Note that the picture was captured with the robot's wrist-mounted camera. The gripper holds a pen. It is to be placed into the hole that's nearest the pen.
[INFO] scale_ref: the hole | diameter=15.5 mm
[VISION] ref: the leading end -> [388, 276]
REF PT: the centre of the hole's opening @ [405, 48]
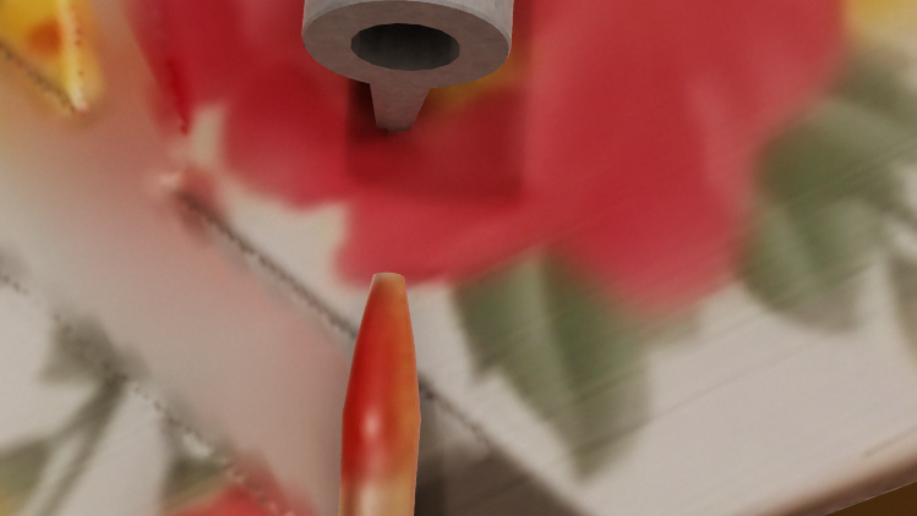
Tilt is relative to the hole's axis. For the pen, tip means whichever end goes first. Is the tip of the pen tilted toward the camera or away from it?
away
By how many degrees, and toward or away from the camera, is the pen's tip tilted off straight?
2 degrees, away from the camera.
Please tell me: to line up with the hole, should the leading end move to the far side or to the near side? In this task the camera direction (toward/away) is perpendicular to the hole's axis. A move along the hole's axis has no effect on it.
near side
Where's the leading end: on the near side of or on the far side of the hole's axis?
far side
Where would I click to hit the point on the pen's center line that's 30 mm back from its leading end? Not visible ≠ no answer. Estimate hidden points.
[377, 493]
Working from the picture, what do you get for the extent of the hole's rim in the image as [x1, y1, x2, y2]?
[350, 23, 461, 70]
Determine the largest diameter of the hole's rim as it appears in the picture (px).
111 px
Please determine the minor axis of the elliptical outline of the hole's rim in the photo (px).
47 px
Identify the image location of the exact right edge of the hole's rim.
[461, 51]
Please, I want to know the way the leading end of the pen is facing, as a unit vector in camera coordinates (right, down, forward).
[0.06, -0.97, 0.23]
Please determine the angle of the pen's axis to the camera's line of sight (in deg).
74 deg
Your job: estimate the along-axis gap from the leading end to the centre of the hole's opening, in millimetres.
32.8 mm
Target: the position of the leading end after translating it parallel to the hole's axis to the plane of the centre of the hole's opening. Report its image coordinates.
[405, 55]
